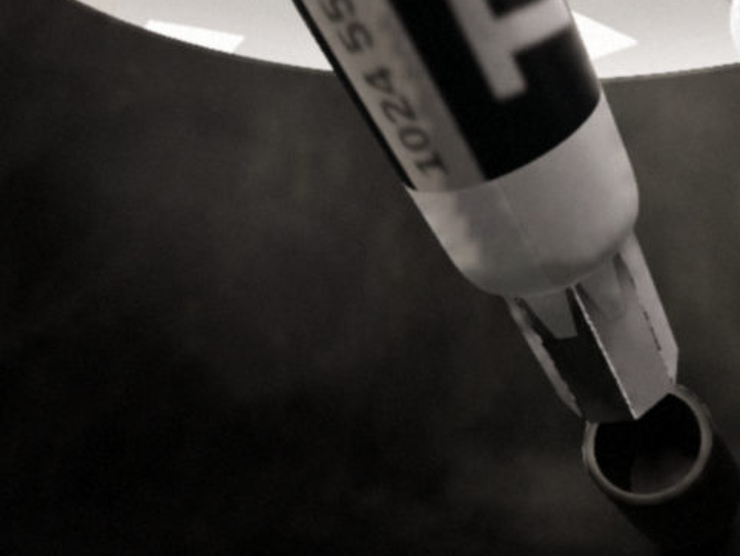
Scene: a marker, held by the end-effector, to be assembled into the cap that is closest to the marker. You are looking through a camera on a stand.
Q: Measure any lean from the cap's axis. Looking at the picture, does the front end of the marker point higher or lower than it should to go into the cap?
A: lower
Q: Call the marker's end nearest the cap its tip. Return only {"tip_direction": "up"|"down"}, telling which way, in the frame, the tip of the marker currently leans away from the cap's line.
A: {"tip_direction": "down"}
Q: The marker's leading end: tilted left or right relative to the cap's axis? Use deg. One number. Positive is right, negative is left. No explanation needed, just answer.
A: 2
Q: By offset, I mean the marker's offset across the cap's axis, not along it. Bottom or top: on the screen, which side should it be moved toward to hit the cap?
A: bottom
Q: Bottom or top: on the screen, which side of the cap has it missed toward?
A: top
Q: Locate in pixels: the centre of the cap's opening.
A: (646, 440)
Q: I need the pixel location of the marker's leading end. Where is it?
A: (619, 374)
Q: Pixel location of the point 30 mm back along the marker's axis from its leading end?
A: (499, 128)
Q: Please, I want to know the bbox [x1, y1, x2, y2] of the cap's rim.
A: [593, 389, 701, 494]
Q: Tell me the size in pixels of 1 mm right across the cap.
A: 8.2
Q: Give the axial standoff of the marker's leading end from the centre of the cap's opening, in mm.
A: 13 mm
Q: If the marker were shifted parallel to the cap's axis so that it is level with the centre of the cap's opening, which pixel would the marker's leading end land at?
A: (647, 416)
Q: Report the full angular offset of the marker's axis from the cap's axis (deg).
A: 17°
